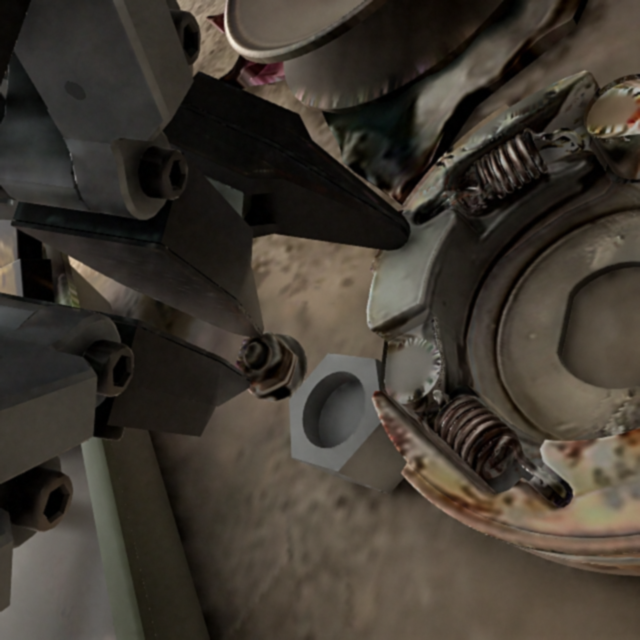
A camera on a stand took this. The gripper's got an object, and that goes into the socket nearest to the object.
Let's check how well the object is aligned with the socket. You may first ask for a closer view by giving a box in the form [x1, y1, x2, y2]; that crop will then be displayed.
[170, 270, 410, 510]
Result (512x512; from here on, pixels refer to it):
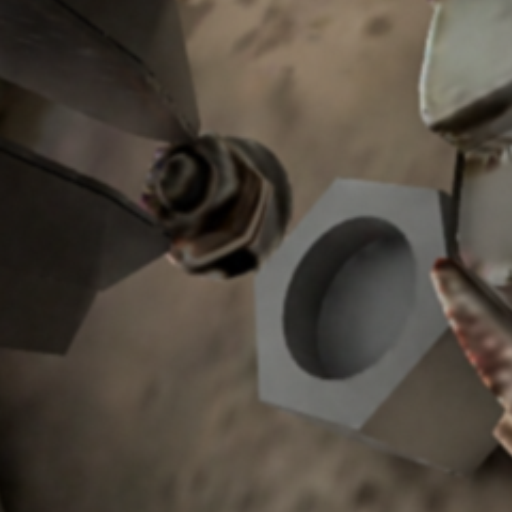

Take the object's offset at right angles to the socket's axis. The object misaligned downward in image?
No

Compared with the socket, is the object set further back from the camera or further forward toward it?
Further forward

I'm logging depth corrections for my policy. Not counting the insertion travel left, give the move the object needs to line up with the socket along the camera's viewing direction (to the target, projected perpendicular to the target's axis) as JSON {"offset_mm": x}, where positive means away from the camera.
{"offset_mm": 1.7}

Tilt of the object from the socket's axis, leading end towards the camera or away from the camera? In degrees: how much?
24 deg away

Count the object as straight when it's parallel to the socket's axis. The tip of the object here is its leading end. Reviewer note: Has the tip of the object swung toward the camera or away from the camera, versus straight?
The tip has swung 24° away from the camera.
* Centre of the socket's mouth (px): (347, 296)
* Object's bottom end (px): (224, 208)
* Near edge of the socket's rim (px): (404, 326)
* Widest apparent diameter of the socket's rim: 173 px
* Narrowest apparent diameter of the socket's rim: 123 px
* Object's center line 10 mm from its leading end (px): (183, 181)
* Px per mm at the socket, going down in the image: 9.2
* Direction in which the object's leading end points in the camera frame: [0.31, 0.32, 0.90]
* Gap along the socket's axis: 22.6 mm
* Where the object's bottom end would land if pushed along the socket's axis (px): (366, 283)
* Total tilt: 24 deg
